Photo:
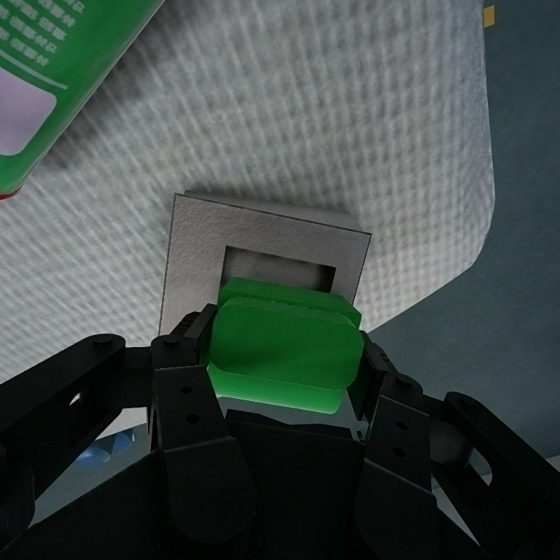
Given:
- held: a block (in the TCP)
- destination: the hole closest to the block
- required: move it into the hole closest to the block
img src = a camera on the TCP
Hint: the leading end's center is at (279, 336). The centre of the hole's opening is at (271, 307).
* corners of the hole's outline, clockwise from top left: (226, 245), (336, 267), (312, 363), (210, 344)
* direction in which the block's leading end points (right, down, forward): [-0.01, -0.15, 0.99]
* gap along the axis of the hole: 0.70 cm
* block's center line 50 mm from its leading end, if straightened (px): (278, 388)
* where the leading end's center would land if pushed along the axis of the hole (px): (279, 331)
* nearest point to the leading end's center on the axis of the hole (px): (270, 311)
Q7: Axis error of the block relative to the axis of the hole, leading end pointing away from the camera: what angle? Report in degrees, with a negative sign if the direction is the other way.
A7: 4
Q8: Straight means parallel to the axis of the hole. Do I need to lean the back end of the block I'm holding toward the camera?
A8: No.
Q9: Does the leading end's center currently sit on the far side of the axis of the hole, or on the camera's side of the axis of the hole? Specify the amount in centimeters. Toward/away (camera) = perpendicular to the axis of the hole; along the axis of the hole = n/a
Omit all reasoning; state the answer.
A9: far side, 1.46 cm
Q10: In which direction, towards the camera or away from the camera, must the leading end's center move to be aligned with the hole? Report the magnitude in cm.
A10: towards, 1.46 cm
